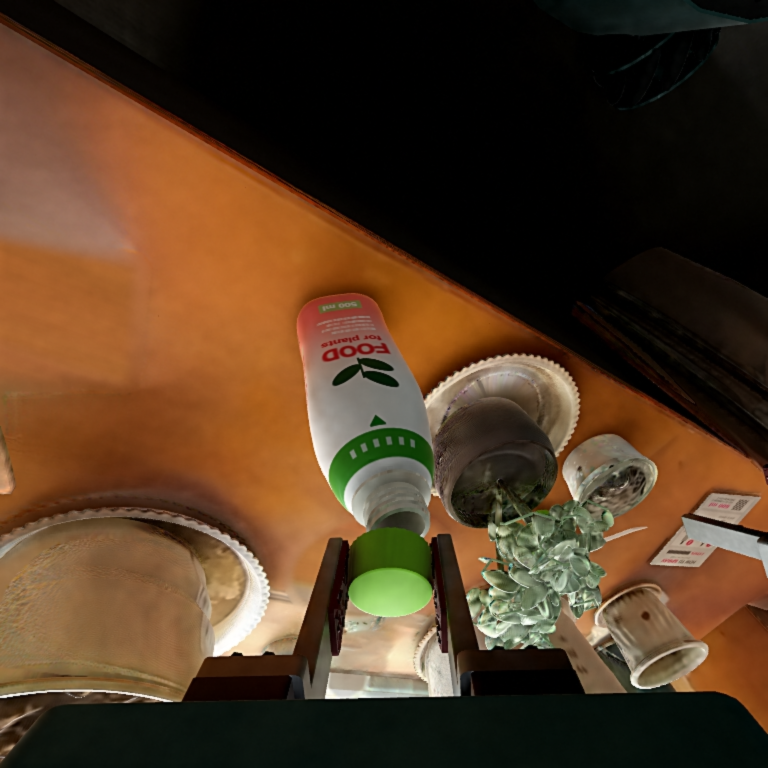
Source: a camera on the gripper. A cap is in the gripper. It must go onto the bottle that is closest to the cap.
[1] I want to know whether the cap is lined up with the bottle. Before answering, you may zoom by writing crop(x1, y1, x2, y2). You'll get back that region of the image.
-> crop(300, 430, 470, 600)
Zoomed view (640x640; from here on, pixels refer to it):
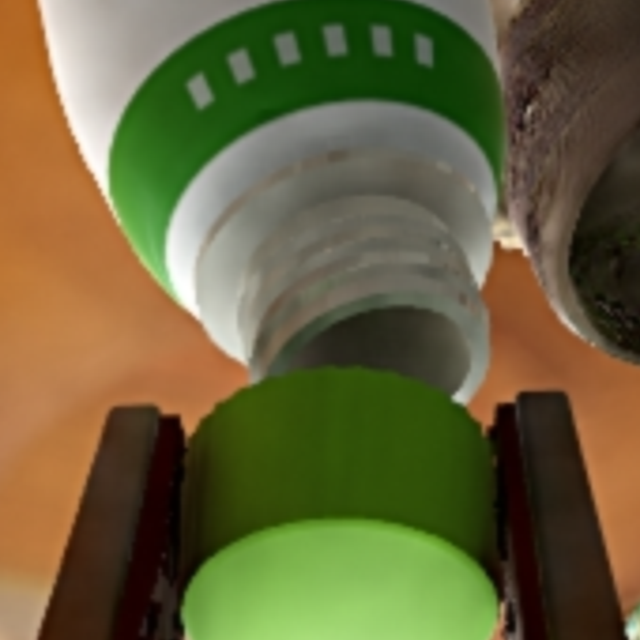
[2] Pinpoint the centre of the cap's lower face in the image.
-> (338, 469)
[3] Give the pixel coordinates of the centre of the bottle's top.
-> (377, 375)
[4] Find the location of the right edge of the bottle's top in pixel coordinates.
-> (490, 340)
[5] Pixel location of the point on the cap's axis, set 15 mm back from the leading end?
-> (340, 605)
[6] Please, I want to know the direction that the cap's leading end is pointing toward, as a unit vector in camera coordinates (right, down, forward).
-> [0.00, -0.55, 0.83]
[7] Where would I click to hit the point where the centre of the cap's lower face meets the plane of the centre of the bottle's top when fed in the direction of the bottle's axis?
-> (319, 396)
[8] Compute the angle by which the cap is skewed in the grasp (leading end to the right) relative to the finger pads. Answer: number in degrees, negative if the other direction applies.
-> -1
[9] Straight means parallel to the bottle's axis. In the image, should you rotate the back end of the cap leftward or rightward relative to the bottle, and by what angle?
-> Rightward, 12°
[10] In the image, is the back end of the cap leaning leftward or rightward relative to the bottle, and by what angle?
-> Leftward, 12°
